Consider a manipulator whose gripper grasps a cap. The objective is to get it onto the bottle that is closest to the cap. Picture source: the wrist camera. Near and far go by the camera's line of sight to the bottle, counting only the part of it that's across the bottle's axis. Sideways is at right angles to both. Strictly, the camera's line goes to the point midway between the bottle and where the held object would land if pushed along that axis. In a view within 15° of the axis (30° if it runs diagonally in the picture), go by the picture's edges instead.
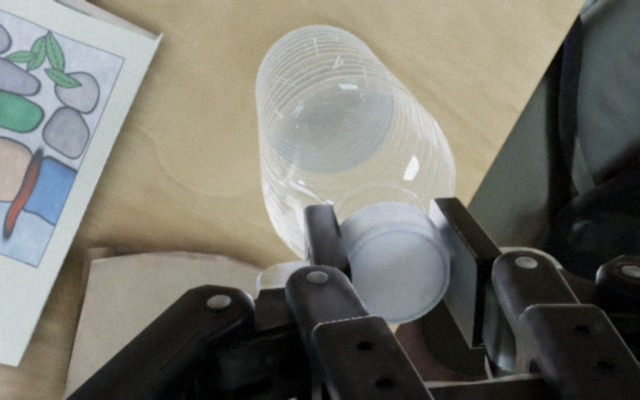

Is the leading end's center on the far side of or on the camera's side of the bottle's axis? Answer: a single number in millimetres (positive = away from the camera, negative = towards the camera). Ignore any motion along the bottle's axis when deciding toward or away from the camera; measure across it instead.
-2
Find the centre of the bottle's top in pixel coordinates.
(378, 230)
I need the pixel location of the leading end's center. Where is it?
(385, 254)
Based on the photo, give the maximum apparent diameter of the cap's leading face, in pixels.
115 px
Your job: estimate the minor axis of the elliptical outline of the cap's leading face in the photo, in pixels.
101 px
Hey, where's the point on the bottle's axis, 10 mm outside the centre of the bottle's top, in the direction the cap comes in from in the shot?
(385, 246)
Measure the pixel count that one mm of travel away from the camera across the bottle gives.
3.3
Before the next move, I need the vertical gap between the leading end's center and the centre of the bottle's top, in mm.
18 mm
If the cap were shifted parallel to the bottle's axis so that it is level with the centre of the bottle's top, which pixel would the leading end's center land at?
(372, 224)
